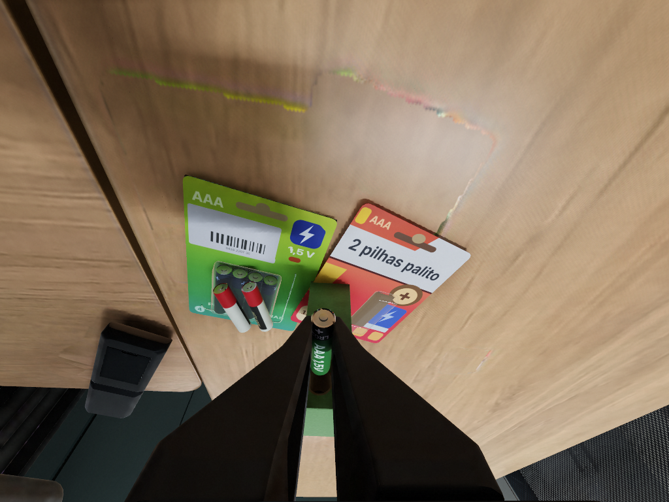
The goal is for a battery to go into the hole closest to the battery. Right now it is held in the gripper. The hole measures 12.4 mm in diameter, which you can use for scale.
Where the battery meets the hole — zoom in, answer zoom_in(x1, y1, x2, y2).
zoom_in(260, 310, 370, 420)
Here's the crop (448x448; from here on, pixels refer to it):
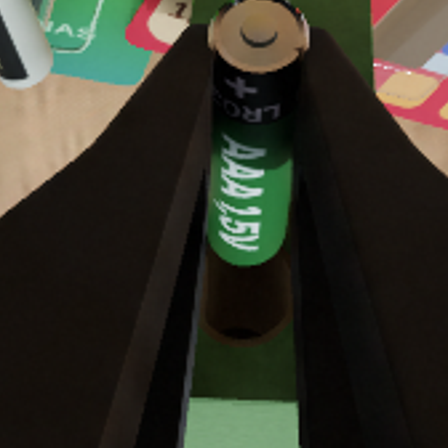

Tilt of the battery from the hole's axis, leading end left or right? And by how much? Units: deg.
0°

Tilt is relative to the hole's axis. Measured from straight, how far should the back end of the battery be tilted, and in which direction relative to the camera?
2°, away from the camera

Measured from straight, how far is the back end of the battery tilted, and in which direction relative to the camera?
2°, toward the camera

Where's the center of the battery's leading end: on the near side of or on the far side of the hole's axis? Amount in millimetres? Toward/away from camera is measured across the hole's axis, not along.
Far side, 6 mm

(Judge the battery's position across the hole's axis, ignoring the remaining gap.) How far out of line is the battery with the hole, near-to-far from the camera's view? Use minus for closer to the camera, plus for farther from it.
+6 mm
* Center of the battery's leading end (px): (246, 227)
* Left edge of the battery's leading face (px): (206, 224)
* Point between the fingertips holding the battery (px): (255, 70)
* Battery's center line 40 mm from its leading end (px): (257, 50)
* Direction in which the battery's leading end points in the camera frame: [-0.07, 0.76, 0.65]
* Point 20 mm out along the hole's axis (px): (250, 206)
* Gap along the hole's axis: 2 mm
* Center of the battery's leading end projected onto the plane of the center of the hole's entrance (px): (245, 236)
